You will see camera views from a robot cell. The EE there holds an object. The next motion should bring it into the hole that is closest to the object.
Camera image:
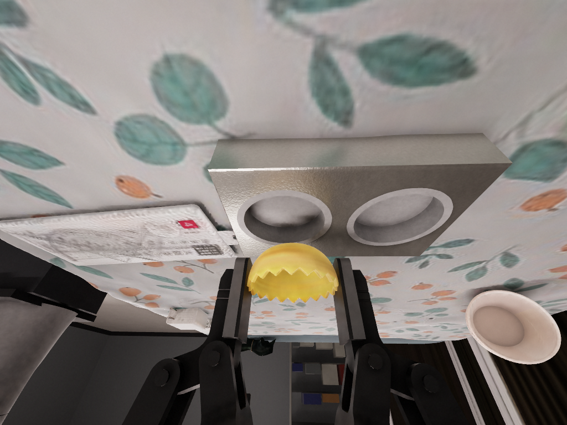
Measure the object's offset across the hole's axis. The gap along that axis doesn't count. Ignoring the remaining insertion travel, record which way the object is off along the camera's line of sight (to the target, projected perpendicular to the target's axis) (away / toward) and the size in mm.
Away, 9 mm
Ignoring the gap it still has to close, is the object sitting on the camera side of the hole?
No
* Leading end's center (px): (292, 252)
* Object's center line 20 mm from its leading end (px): (292, 288)
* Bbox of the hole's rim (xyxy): [243, 195, 324, 243]
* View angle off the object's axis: 63.3 degrees
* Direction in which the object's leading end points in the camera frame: [0.02, -0.79, 0.61]
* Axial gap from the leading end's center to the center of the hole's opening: 15 mm
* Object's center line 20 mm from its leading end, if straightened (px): (292, 287)
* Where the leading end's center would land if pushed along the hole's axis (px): (292, 231)
